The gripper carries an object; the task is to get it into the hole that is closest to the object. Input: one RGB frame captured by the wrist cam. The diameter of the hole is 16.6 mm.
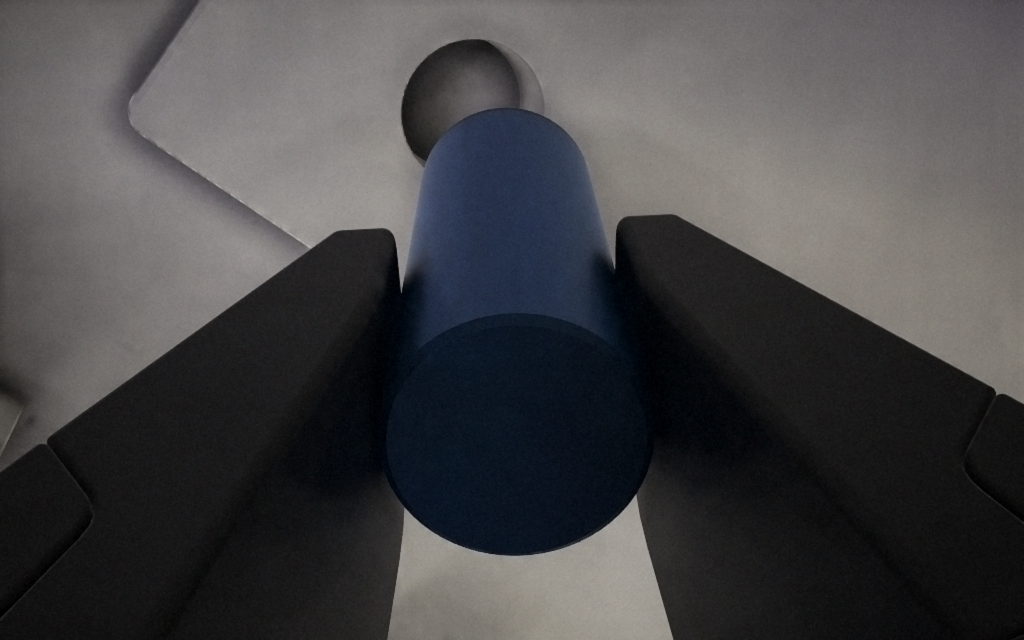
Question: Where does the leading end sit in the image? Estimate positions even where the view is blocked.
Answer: x=505, y=189
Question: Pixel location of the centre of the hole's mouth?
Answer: x=474, y=113
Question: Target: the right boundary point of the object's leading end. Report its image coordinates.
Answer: x=589, y=191
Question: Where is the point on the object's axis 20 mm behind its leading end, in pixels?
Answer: x=509, y=265
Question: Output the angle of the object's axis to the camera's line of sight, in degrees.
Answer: 17
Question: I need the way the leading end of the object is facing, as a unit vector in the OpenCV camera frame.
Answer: [-0.02, -0.40, 0.92]
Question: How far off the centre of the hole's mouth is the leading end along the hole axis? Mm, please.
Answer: Unclear from nearly end-on: probably 23 to 38 mm. A side view would settle it.
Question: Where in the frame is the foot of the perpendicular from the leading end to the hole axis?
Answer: x=526, y=148
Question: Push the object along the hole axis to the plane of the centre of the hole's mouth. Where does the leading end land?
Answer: x=457, y=147
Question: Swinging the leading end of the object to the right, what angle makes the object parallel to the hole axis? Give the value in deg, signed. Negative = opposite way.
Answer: -11
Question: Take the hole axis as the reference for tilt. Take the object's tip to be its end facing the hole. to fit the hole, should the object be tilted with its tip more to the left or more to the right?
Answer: left
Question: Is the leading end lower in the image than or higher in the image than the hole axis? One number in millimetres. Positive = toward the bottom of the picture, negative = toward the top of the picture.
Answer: 3.9
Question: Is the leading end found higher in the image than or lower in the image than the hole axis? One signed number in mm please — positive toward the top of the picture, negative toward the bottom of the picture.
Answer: -3.9
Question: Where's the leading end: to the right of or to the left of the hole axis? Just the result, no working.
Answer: left
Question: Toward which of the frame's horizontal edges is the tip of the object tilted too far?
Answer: Toward the top edge
